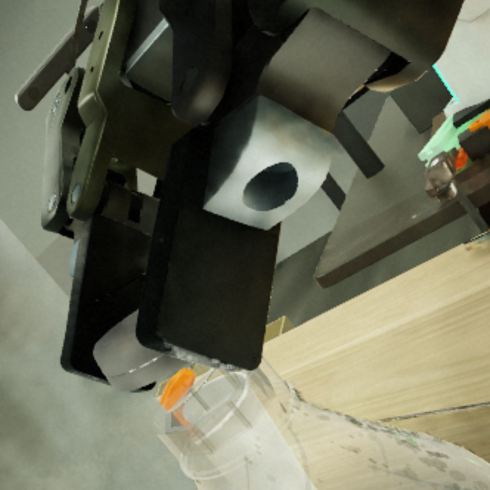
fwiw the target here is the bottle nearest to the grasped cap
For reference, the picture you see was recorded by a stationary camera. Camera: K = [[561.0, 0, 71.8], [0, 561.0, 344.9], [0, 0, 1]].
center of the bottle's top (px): (207, 394)
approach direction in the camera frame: [0.65, 0.75, 0.10]
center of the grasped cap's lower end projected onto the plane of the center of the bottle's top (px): (196, 384)

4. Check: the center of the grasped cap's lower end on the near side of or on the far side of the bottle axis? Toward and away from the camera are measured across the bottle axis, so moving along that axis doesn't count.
far side

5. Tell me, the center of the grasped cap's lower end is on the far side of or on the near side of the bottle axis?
far side

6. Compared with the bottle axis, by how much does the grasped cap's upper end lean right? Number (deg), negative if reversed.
7.5
